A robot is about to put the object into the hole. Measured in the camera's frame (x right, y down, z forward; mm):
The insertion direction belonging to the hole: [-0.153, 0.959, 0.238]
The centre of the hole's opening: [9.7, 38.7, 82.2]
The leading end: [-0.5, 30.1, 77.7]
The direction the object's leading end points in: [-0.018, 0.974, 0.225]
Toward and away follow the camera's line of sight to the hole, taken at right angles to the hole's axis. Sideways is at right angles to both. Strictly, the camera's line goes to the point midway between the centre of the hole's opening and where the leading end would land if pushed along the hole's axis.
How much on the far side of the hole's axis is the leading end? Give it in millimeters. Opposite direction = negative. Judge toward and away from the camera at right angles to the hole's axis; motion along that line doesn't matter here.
-4.3
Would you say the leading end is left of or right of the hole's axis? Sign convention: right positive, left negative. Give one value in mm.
-10.9
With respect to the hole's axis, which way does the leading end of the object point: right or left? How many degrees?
8 degrees right
